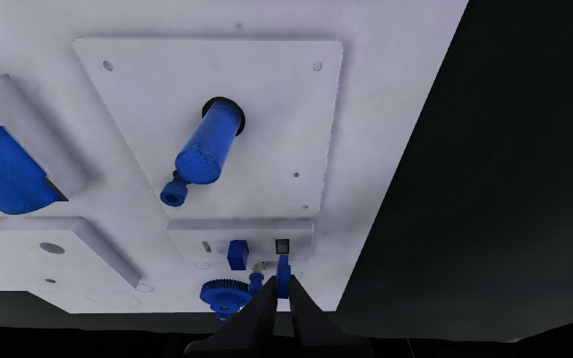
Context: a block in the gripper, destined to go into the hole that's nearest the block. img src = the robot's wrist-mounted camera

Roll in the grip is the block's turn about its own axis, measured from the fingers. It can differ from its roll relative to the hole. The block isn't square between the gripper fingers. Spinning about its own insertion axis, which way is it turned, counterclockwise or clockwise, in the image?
clockwise

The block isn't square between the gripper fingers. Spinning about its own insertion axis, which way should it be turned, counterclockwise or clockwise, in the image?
counterclockwise

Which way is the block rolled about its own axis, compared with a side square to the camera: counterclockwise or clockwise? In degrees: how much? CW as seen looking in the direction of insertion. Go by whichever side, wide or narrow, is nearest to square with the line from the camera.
7 deg clockwise

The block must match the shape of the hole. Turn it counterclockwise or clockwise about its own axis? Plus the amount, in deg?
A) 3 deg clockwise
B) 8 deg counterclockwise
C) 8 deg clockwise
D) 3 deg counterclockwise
B

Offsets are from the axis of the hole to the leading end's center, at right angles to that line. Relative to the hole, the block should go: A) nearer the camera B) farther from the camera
B

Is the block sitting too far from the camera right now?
No
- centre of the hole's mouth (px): (282, 247)
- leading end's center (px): (282, 261)
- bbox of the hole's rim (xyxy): [277, 240, 287, 253]
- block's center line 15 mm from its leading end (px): (282, 279)
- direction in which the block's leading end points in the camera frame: [-0.01, -0.64, 0.77]
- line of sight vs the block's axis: 61 deg
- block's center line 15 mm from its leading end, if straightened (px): (282, 280)
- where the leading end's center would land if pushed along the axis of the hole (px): (282, 245)
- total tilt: 1 deg
